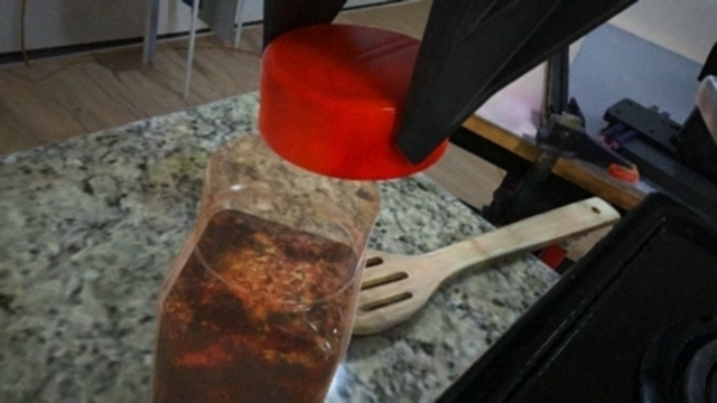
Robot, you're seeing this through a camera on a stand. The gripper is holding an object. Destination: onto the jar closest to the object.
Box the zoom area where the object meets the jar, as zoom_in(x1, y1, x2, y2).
zoom_in(140, 0, 530, 390)
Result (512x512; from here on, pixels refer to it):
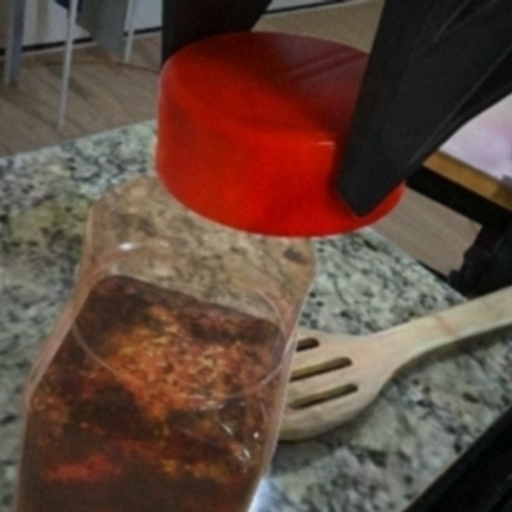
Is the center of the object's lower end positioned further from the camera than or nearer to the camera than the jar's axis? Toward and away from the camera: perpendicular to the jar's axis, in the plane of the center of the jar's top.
Further
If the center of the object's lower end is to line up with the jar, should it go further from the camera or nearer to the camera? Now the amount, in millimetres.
Nearer, 19.5 mm
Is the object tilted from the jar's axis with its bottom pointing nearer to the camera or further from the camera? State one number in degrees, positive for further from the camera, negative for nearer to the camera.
-1
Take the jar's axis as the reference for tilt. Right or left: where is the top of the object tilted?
left
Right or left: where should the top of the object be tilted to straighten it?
right
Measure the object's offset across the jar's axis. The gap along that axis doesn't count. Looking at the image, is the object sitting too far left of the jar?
No
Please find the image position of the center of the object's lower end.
(280, 167)
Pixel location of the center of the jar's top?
(205, 238)
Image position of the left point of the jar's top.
(90, 204)
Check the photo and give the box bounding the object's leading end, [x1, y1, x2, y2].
[155, 111, 403, 238]
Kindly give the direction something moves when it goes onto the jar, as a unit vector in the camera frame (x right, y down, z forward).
[-0.27, 0.75, 0.60]
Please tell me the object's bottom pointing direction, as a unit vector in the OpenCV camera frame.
[-0.11, 0.80, 0.59]
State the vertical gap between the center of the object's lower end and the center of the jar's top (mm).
11.3 mm
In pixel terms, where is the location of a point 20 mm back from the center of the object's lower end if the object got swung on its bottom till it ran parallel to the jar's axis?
(305, 90)
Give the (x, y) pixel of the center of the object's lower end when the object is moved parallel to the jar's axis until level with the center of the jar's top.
(268, 206)
